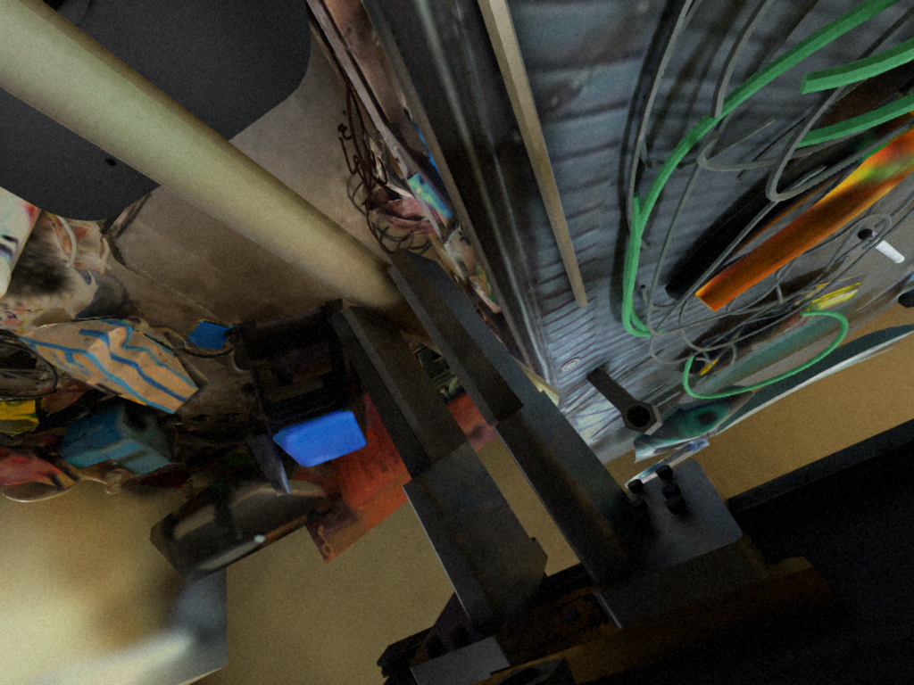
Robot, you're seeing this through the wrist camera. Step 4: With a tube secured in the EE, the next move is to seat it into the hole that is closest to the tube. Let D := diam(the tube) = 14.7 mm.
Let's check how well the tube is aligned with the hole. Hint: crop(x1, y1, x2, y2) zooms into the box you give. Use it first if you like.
crop(490, 290, 690, 490)
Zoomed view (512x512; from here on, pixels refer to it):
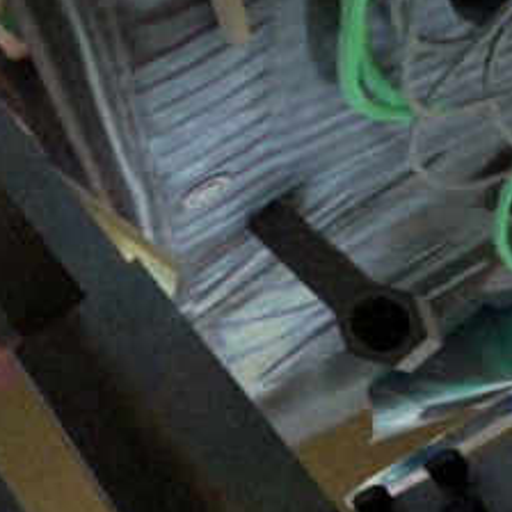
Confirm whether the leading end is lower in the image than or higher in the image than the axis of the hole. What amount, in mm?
lower, 3.0 mm
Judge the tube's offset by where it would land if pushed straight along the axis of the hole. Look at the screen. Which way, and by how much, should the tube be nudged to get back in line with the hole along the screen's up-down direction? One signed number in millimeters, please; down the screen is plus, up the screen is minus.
-3.0 mm
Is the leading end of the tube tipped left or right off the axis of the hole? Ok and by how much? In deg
Hard to tell from this view: probably between 19° left and 26° right. I'd look again from closer, or from another side.
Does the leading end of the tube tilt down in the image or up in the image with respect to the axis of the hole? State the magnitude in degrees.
Can't tell exactly from this view: probably between 19° up and 27° down. A closer look or another angle would help.
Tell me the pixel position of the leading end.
[141, 283]
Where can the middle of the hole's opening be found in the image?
[379, 323]
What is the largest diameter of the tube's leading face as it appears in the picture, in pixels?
79 px
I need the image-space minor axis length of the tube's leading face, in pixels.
68 px
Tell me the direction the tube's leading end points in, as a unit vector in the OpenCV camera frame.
[0.63, 0.43, 0.65]
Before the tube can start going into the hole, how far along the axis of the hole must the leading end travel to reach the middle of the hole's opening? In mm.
Hard to tell when looking along the axis: about 110 to 141 mm. A side view would help.
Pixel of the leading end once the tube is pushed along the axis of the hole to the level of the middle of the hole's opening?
[329, 336]
